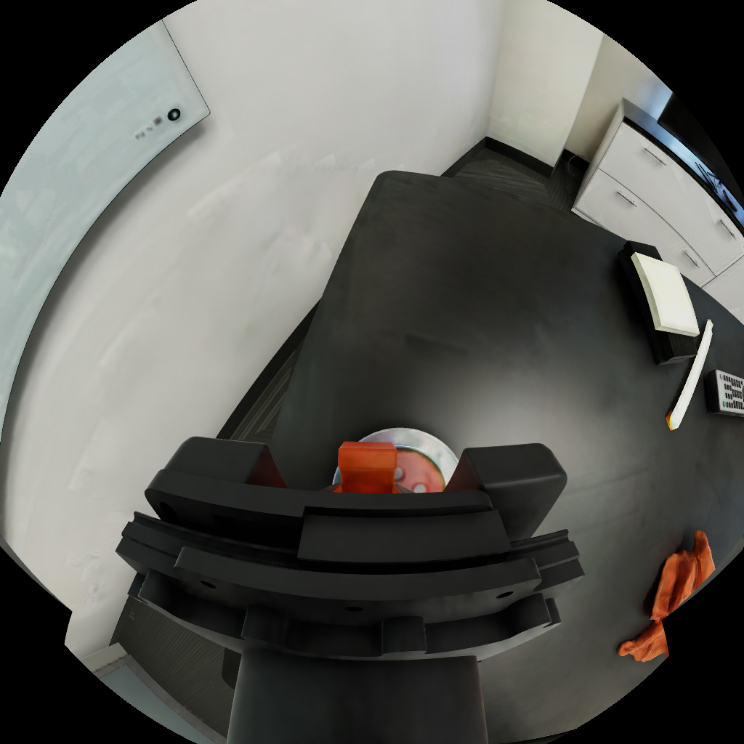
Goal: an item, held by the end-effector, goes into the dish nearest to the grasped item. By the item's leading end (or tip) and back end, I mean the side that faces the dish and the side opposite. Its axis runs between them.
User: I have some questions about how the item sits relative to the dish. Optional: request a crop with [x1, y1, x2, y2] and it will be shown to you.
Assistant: [200, 350, 550, 700]
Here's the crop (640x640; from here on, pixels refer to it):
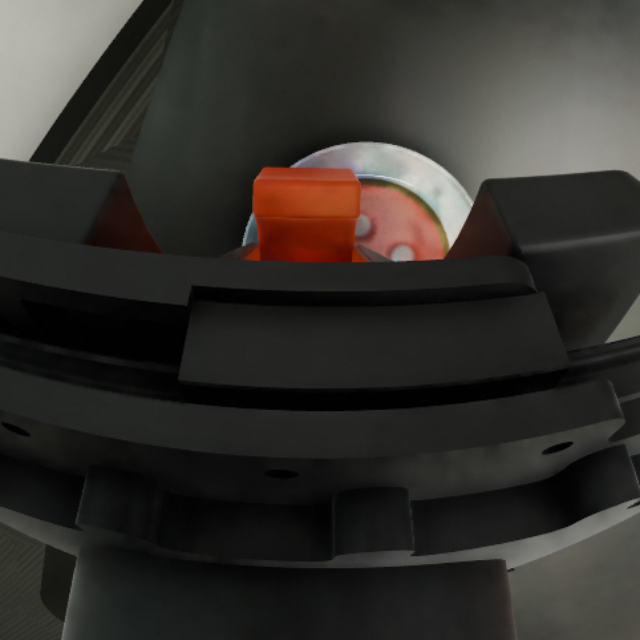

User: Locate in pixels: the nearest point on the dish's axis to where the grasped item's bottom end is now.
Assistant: (364, 269)

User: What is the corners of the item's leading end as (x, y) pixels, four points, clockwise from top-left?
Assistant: (262, 166), (352, 167), (347, 335), (262, 334)

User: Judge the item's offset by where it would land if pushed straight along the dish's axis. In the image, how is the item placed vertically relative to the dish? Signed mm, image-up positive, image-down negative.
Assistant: +4.8 mm

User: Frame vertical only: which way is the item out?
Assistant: Toward the top

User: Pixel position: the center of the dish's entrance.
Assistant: (364, 266)

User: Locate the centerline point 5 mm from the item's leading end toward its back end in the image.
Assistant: (306, 260)

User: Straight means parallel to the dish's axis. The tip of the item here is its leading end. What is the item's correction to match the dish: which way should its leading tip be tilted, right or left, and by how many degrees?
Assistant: Right, 7 degrees

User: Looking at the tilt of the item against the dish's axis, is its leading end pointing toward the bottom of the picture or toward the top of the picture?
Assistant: Up

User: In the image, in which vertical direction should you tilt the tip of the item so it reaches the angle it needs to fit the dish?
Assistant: Down

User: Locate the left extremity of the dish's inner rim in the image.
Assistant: (245, 263)

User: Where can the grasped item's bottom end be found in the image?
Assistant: (306, 255)

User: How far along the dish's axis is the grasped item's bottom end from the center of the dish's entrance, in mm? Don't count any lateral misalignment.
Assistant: Unclear from nearly end-on: roughly 0 to 10 mm. A side view would help.

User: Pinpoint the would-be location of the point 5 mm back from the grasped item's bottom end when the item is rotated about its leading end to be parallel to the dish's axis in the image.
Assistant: (304, 257)

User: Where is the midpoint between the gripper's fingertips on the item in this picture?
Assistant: (303, 254)

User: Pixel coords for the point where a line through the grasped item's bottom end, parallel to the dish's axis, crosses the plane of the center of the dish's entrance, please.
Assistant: (308, 252)
